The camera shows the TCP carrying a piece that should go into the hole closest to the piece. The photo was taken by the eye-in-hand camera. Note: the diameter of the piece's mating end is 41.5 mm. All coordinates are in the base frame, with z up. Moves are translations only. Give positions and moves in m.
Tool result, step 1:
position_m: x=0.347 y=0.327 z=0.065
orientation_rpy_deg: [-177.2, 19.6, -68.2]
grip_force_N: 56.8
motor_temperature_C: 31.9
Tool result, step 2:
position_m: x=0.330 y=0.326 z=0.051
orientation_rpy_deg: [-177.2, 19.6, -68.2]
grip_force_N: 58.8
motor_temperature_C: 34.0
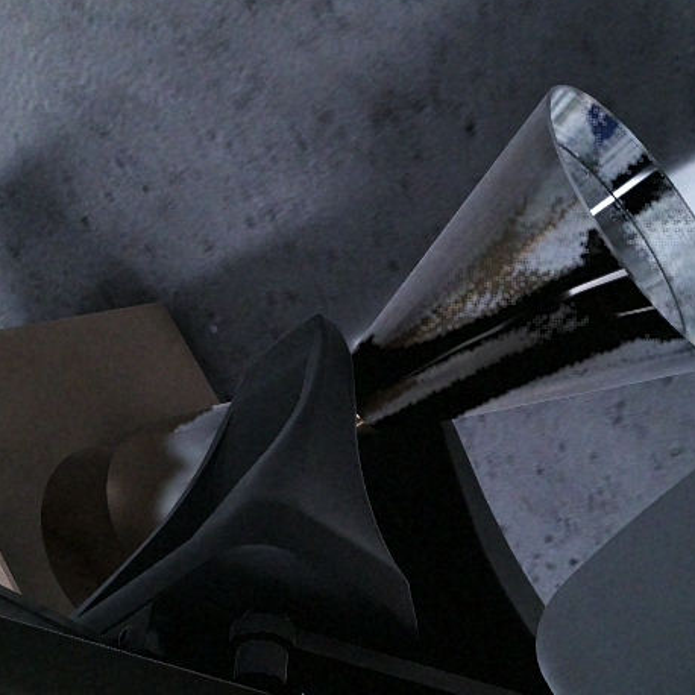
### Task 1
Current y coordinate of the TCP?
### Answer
0.326
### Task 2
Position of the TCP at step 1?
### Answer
x=0.347 y=0.327 z=0.065
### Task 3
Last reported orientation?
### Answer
[-177.2, 19.6, -68.2]
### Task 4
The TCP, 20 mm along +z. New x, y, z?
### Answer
x=0.330 y=0.326 z=0.071
